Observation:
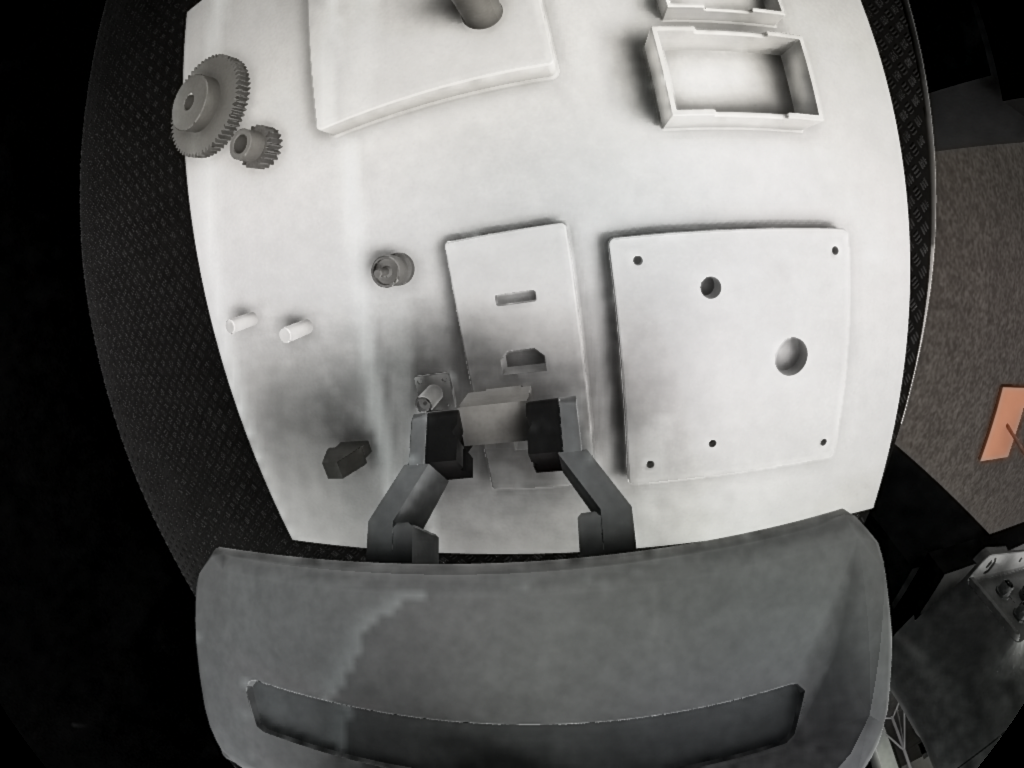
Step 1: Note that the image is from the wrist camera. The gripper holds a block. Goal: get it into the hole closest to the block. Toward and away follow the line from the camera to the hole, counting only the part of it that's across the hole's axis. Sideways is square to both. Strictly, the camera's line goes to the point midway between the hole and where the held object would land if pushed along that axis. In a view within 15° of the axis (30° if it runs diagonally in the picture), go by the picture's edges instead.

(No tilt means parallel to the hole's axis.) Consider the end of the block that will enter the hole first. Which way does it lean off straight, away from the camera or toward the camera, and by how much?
Away from the camera, 6°

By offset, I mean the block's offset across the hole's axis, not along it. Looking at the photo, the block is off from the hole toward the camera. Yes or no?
No

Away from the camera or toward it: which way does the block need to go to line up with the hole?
toward
